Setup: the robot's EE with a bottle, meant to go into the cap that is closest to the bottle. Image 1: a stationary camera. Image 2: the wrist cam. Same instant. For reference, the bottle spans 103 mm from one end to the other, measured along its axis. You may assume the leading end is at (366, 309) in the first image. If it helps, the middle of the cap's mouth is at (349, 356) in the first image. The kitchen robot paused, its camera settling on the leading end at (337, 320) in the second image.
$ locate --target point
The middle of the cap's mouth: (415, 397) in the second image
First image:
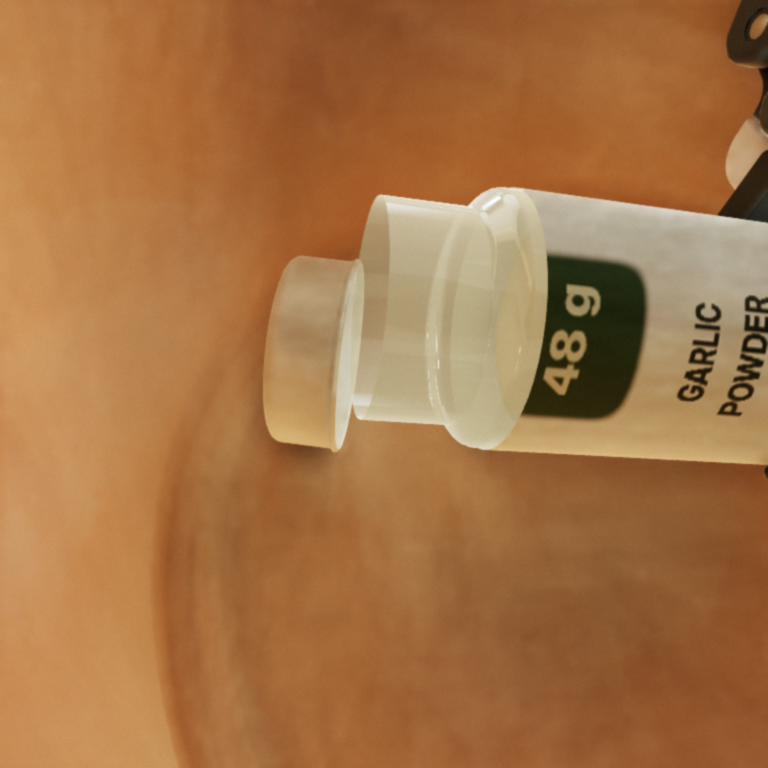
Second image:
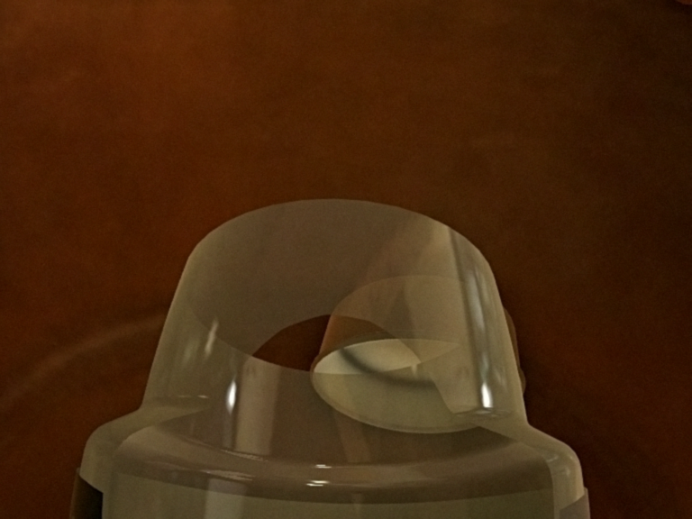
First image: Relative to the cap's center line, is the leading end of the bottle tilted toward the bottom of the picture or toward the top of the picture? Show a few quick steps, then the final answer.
Leading end at (366, 309)
50 mm back along its center line: (643, 335)
If it were straight, that would be at (677, 346)
The difference has a component of 9.8 px toward the top of the picture
At about 5.97 px/mm, that's 9.8 / 5.97 = 1.6 mm
Its back end leans asin(1.6 / 50) = 2° that way, so its leading end points toward the bottom of the picture
=> Down
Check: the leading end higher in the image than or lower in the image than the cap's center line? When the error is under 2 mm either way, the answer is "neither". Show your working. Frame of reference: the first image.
Leading end at (366, 309), cap at (349, 356)
Gap along the axis ≈ 4.8 mm
Pushed straight in, it lands at (337, 305)
Its miss has a component of 48.0 px toward the top of the picture
Scale that way ≈ 5.37 px/mm
Offset = 48.0 / 5.37 = 8.9 mm
=> Higher
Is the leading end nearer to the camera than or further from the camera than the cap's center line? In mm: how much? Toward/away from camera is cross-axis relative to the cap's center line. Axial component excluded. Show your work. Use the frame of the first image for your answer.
The first image: leading end at (366, 309), cap at (349, 356)
The second image: leading end at (337, 320), cap at (415, 397)
Let g be the gap along the axis, d the offset away from the first image's camera, and s the offset downward in the first image
s ≈ -9.0 mm
In the first image it looks 1.9 mm out along the axis: 0.99 g + 0.1 d = 1.9
In the second image it looks -9.6 mm across the axis (right is positive): 0.59 d - 0.81 s = -9.6
Solving: g = 4.8 mm, d = -28.6 mm
=> Nearer, 28.6 mm
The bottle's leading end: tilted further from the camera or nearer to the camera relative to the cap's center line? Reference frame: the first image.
Nearer
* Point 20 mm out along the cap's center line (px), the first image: (443, 368)
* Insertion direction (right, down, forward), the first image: [-0.99, -0.12, 0.04]
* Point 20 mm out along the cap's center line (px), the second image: (401, 502)
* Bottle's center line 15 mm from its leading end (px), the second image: (332, 453)
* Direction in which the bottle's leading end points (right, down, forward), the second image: [0.02, -0.77, 0.64]
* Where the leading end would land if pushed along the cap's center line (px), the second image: (346, 290)
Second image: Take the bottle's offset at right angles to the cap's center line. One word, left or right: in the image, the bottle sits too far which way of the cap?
left
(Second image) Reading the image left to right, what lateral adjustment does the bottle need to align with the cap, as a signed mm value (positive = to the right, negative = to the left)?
+12.7 mm
